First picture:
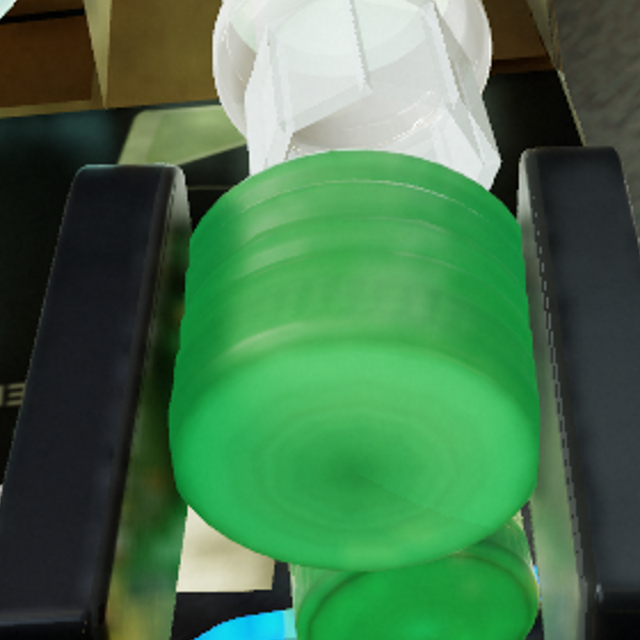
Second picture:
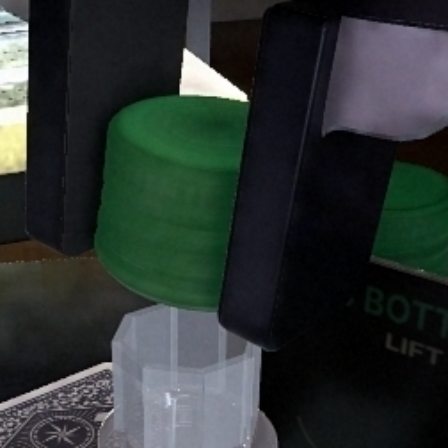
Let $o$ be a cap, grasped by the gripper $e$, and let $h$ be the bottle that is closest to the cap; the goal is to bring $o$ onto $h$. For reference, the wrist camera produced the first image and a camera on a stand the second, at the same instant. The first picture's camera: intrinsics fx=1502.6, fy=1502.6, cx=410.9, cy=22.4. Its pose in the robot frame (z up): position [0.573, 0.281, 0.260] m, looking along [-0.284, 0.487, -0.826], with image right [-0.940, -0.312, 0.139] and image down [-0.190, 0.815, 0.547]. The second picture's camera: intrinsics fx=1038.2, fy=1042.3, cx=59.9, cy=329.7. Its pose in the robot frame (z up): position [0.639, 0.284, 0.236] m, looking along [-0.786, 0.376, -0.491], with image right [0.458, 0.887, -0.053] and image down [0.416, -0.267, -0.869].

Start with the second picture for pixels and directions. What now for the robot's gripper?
Swing the cap's back end 7° left and 2° farther from the camera, pivoting on its leading end. Move the cap 3 mm farther from the camera. Then push it straight on.
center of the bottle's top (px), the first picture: [376, 180]
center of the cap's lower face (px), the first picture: [359, 264]
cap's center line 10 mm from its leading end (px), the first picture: [358, 370]
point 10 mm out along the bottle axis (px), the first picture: [392, 264]
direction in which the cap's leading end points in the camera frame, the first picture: [-0.02, -0.59, 0.81]
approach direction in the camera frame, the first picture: [-0.14, -0.55, 0.83]
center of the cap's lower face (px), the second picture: [195, 265]
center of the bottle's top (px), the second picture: [187, 335]
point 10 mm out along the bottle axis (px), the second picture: [188, 267]
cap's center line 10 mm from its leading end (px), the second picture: [206, 191]
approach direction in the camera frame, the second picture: [0.05, 0.87, 0.49]
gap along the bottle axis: 12 mm
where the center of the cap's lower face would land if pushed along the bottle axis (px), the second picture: [194, 347]
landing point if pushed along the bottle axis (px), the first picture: [342, 163]

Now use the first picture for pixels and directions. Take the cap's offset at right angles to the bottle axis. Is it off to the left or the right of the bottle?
left

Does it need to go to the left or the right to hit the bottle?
right
